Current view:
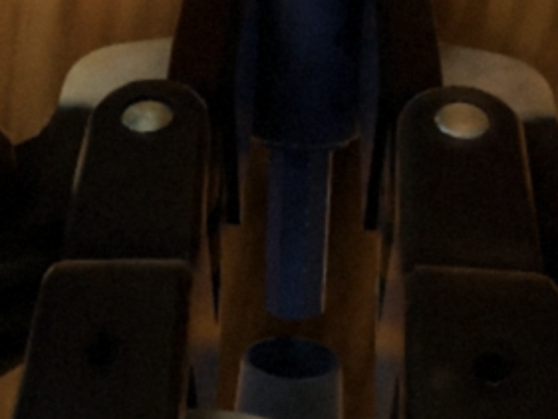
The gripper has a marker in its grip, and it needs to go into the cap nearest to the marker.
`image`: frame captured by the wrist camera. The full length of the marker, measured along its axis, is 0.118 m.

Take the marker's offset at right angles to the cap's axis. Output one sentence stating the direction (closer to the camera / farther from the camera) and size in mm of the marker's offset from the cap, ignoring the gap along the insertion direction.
The marker is 2 mm farther from the camera.
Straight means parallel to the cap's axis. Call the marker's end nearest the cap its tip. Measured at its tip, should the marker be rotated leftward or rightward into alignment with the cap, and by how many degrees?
Leftward, 1.6°
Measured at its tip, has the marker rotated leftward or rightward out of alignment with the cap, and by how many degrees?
Rightward, 1.6°
